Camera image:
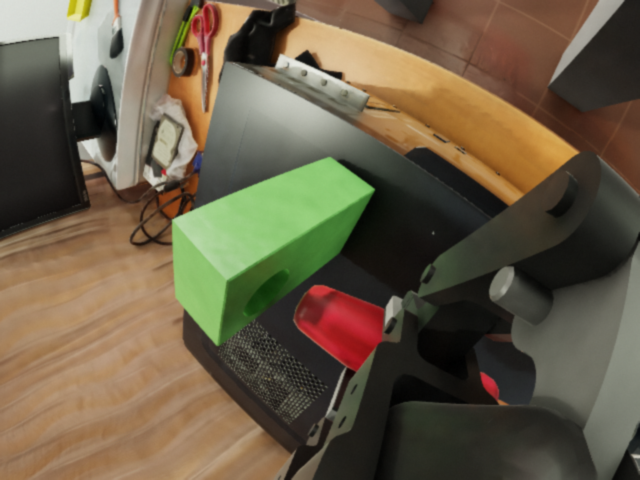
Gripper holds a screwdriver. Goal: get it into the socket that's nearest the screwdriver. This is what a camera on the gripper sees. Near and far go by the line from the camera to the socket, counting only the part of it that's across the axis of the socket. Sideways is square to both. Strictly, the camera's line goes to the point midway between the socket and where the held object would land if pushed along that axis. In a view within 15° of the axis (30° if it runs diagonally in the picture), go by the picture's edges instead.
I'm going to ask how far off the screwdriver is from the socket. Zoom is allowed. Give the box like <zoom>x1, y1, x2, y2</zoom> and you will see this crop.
<zoom>230, 200, 410, 380</zoom>
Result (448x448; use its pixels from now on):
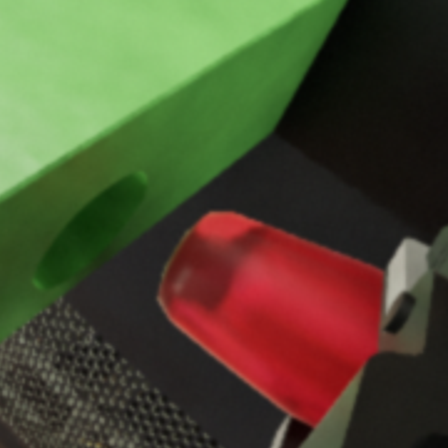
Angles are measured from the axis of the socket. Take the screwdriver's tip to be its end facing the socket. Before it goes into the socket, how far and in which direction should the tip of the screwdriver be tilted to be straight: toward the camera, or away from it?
5° away from the camera
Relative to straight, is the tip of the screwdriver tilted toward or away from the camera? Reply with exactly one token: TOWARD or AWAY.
TOWARD
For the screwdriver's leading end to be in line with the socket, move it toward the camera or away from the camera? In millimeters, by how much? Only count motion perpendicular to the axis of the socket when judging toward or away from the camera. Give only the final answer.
4.4 mm away
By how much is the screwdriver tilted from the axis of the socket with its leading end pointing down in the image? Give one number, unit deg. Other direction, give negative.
+12
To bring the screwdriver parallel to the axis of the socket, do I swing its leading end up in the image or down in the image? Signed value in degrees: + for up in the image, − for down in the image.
+12
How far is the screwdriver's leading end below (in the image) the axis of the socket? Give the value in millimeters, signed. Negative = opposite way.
-7.6
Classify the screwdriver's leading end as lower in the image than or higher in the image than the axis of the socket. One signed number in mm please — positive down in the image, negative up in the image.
-7.6
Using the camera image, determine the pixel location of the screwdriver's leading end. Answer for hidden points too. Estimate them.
(176,251)
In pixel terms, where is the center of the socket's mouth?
(92,232)
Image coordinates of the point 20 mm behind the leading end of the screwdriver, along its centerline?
(279,311)
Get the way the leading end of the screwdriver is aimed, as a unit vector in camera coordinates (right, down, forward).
[-0.86, -0.49, 0.13]
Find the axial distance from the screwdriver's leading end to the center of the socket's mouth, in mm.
14.1
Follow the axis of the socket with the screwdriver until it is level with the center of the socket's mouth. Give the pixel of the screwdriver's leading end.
(117,196)
